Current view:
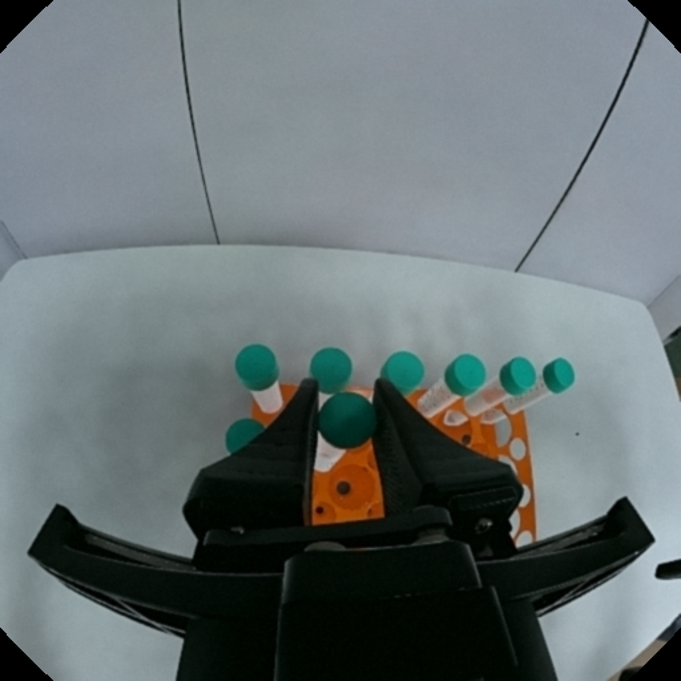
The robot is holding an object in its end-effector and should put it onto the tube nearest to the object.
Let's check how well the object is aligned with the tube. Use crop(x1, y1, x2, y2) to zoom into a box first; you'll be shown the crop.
crop(260, 360, 400, 500)
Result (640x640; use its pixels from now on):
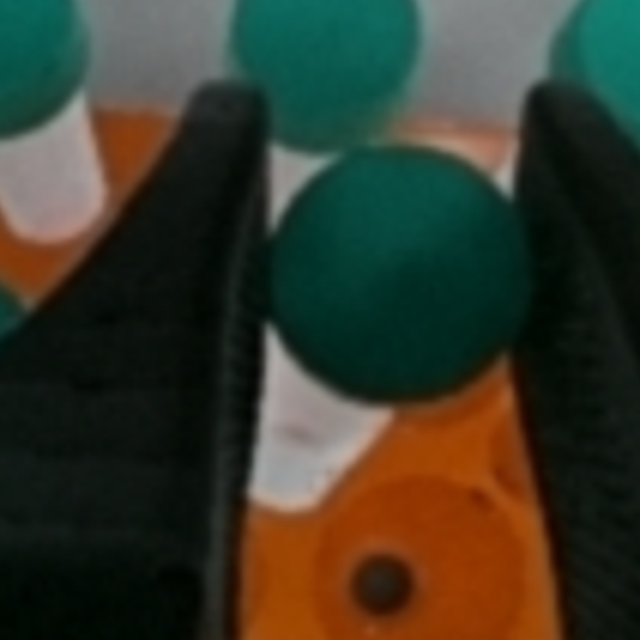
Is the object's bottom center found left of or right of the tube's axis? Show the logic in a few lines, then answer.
Bottom at (394, 280), tube at (319, 368)
Gap along the axis ≈ 21.2 mm
Pushed straight on, it lands at (368, 329)
Its miss has a component of 49.3 px right
Scale that way ≈ 10.42 px/mm
Offset = 49.3 / 10.42 = 4.7 mm
=> right
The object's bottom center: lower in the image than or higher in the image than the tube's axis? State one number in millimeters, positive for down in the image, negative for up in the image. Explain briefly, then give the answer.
Bottom at (394, 280), tube at (319, 368)
Gap along the axis ≈ 21.2 mm
Pushed straight on, it lands at (368, 329)
Its miss has a component of 39.9 px up in the image
Scale that way ≈ 10.21 px/mm
Offset = 39.9 / 10.21 = 3.9 mm
=> -3.9
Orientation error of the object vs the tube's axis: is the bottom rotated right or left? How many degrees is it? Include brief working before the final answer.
Bottom at (394, 280)
10 mm back along its center line: (401, 273)
If it were straight, that would be at (409, 250)
The difference has a component of 8.3 px left
At about 13.22 px/mm, that's 8.3 / 13.22 = 0.6 mm
Its back end leans asin(0.6 / 10) = 3° that way, so its bottom points right
=> 3° right
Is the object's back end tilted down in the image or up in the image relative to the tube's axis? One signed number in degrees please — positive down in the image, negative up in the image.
10
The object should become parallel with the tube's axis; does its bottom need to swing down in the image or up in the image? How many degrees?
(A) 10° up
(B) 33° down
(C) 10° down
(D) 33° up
C
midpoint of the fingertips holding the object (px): (390, 162)
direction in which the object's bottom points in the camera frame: [-0.03, 0.31, 0.95]
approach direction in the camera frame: [-0.10, 0.47, 0.88]
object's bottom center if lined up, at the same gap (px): (336, 326)
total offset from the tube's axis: 6.1 mm
